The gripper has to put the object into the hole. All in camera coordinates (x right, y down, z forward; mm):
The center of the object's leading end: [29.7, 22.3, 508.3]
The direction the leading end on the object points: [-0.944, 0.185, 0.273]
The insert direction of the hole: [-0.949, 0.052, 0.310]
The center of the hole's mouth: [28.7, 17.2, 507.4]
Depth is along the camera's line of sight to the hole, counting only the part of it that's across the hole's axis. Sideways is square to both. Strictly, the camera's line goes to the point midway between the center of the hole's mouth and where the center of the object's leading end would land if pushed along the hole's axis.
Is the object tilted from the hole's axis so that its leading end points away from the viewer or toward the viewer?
Toward

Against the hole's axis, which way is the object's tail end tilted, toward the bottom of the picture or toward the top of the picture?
Up

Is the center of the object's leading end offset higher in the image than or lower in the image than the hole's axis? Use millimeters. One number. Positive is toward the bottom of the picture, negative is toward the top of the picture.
5

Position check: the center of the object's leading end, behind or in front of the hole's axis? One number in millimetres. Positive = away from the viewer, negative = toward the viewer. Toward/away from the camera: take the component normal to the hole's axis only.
1
